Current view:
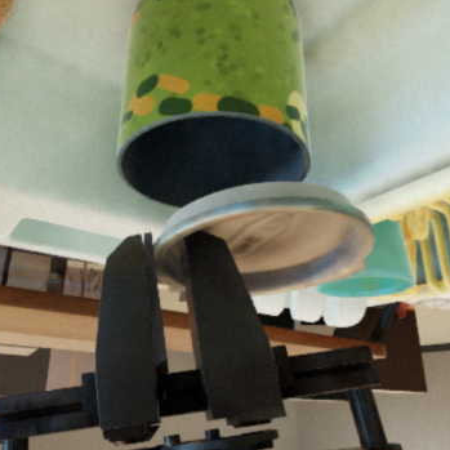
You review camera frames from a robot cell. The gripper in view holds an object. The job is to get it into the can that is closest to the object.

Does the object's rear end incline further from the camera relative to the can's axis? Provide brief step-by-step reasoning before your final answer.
If it were straight, the object would be seen about 68° from end-on
It's seen about 64° from end-on
Its rear end leans 68 - 64 = 4° nearer to the camera, so its leading end points further from the camera
Final answer: No
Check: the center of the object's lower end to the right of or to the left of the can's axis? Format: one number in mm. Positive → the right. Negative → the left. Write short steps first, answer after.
Leading end at (256, 234), can at (211, 172)
Gap along the axis ≈ 22.7 mm
Pushed straight in, it lands at (254, 169)
Its miss has a component of 42.9 px to the right
Scale that way ≈ 3.07 px/mm
Offset = 42.9 / 3.07 = 14.0 mm
Final answer: 14.0
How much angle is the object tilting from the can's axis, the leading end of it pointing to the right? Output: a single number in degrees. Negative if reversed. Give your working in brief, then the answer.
Leading end at (256, 234)
10 mm back along its center line: (260, 264)
If it were straight, that would be at (257, 265)
The difference has a component of 3.3 px to the right
At about 3.41 px/mm, that's 3.3 / 3.41 = 1.0 mm
Its rear end leans asin(1.0 / 10) = 6° that way, so its leading end points to the left
Final answer: -6
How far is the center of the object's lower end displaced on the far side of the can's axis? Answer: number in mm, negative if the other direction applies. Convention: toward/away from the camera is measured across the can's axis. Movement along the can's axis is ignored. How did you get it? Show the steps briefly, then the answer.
Leading end at (256, 234), can at (211, 172)
Gap along the axis ≈ 22.7 mm
Pushed straight in, it lands at (254, 169)
Its miss has a component of 1.7 px nearer to the camera
Scale that way ≈ 1.53 px/mm
Offset = 1.7 / 1.53 = 1.1 mm
Final answer: -1.1
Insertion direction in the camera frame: [0.04, -0.94, 0.34]
